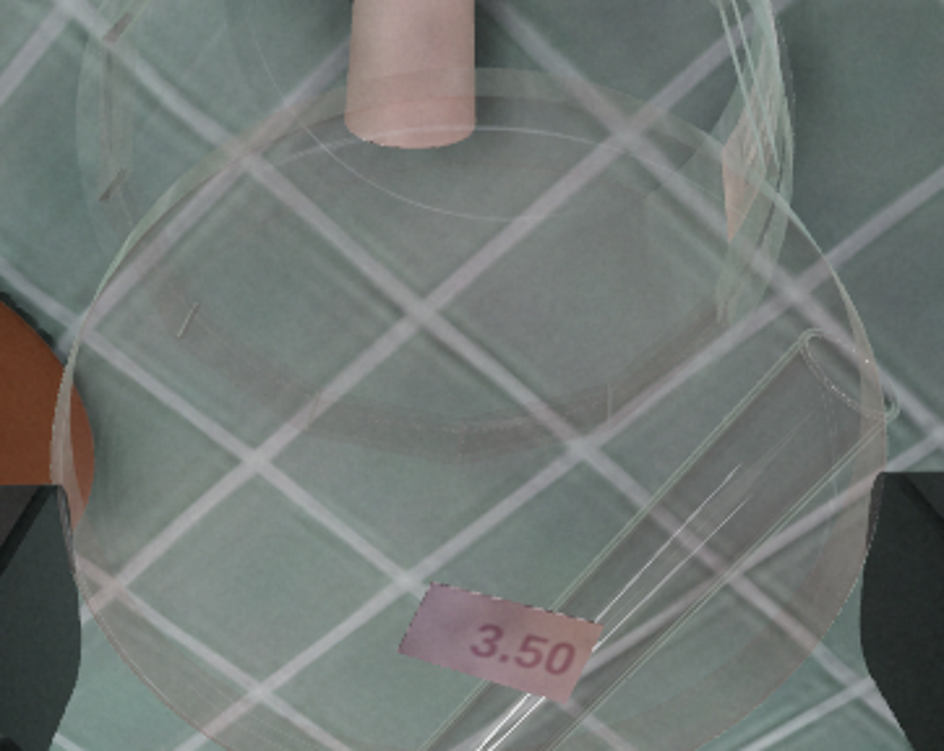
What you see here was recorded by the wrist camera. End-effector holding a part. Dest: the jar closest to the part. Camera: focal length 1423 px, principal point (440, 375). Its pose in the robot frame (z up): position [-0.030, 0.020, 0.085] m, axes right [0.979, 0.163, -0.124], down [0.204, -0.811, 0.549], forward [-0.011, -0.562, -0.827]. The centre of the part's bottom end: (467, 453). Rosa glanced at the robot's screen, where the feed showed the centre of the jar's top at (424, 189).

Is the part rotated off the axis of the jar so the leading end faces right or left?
Left
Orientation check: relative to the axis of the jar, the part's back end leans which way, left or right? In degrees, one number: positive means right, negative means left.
7.1
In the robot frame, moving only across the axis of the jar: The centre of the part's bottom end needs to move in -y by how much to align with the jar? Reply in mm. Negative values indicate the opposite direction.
-18.9
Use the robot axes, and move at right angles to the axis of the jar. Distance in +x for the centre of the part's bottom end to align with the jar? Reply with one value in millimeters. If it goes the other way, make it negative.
-10.3
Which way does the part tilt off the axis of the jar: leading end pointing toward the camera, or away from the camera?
Away
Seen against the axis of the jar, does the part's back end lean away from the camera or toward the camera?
Toward
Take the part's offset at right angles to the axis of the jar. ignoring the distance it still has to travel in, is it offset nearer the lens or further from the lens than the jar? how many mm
further from the lens, 18.6 mm
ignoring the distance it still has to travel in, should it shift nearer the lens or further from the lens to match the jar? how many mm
nearer the lens, 18.6 mm
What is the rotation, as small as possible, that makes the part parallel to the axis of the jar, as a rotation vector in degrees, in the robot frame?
[7, -7, 0]
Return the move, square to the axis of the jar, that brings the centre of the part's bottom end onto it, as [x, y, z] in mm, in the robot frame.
[-10.3, 18.9, 0.0]
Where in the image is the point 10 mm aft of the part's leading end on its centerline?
(471, 505)
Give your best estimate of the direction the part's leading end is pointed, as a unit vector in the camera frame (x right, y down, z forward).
[-0.02, -0.47, 0.88]
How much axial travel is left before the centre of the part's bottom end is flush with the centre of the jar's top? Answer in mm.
20.2 mm
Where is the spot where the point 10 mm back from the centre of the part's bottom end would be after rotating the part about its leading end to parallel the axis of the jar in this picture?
(456, 513)
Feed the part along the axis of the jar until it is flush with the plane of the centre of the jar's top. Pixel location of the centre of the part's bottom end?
(486, 350)
